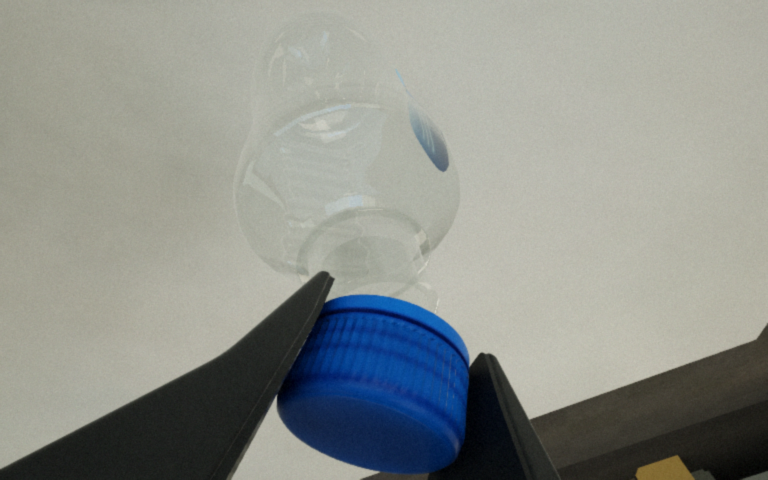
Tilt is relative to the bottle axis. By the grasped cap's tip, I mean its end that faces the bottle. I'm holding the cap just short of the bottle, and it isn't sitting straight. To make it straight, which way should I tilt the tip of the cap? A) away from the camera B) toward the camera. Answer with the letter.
B
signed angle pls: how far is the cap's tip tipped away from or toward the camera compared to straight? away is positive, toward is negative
+4.3°
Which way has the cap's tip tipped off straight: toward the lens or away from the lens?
Away from the lens, by 4.3°.
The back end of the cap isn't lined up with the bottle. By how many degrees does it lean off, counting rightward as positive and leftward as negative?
-22.9°
